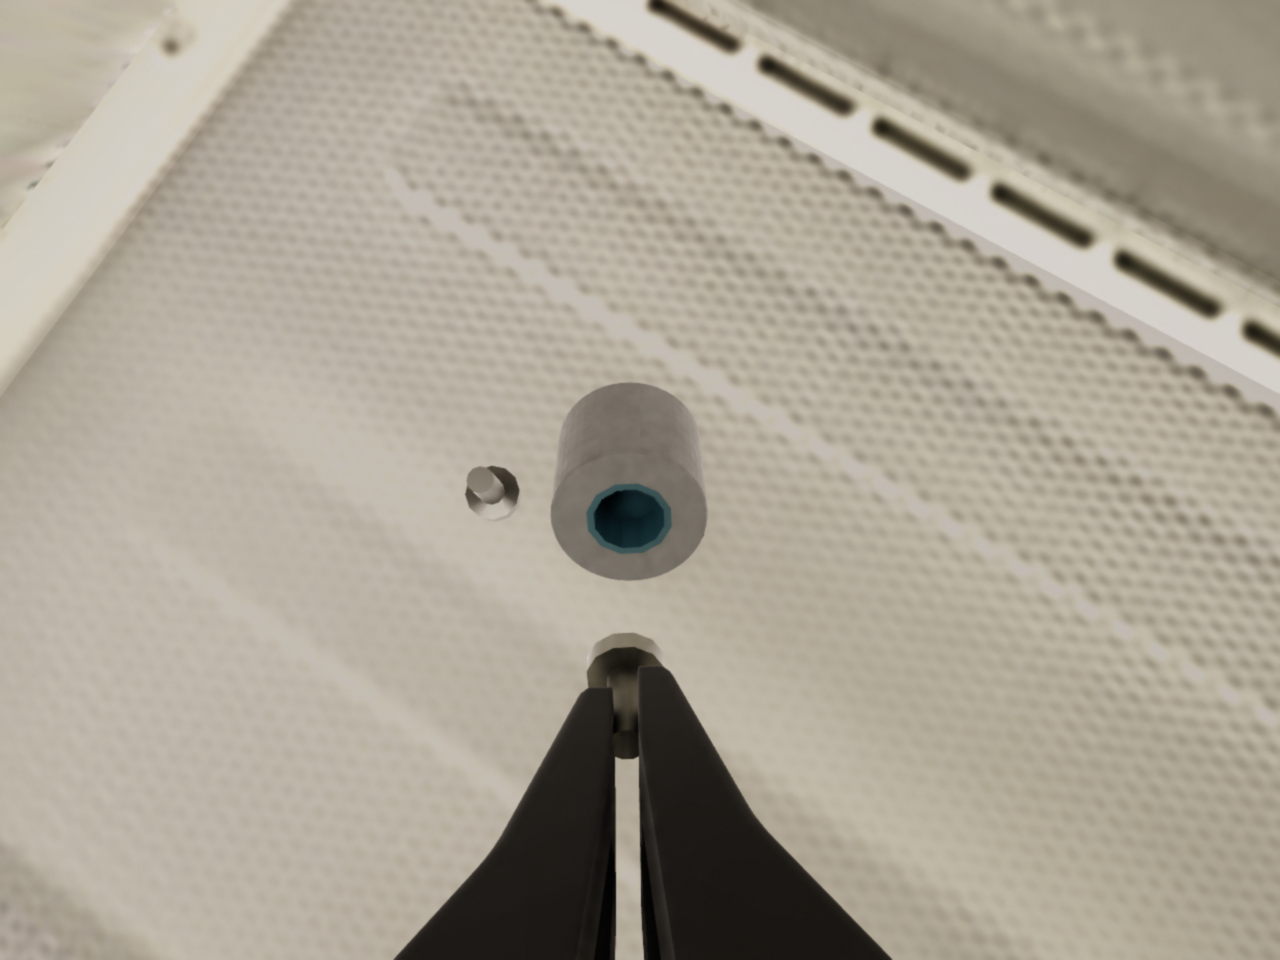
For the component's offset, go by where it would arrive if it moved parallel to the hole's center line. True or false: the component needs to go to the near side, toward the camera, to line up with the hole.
False
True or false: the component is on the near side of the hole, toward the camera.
True
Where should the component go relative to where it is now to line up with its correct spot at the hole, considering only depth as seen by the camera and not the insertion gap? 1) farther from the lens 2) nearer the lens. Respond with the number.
1
